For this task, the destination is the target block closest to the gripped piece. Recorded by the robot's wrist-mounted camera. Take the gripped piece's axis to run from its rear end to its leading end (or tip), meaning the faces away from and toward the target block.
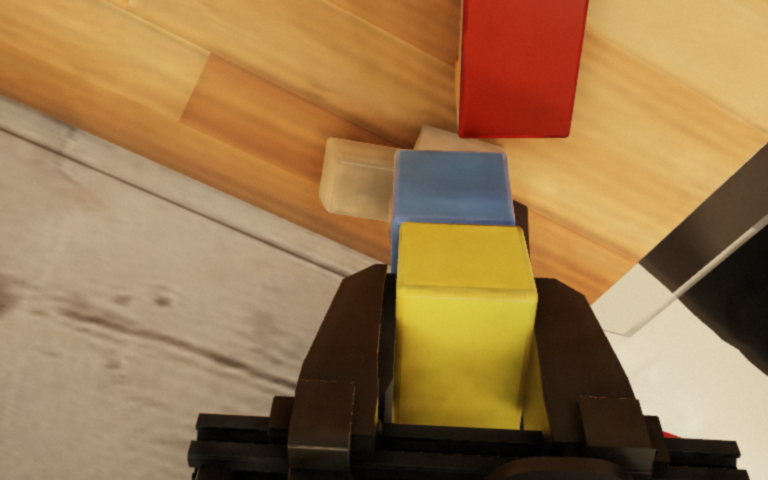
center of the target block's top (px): [445, 312]
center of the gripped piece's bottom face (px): [453, 327]
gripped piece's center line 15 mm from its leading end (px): [455, 366]
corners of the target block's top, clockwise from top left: [392, 218], [518, 223], [489, 389], [385, 384]
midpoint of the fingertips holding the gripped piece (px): [459, 301]
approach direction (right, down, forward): [0.03, -0.66, 0.75]
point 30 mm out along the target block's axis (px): [449, 409]
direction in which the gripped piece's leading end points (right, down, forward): [0.04, -0.51, 0.86]
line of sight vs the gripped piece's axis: 37 degrees
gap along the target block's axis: 5.5 mm
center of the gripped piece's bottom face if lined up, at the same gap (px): [446, 328]
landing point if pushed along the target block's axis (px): [452, 311]
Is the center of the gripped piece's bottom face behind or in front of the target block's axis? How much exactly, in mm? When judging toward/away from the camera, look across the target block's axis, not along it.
0.2 mm in front
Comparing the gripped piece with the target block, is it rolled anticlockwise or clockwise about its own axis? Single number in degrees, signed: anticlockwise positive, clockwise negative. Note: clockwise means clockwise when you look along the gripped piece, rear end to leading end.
1
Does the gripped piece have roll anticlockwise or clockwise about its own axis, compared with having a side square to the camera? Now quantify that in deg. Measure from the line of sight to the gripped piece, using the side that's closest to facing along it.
6 degrees clockwise
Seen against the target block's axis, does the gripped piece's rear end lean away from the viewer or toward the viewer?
toward
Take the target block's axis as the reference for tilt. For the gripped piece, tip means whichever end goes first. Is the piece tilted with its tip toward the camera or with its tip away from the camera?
It's tilted 11° with its tip away from the camera.
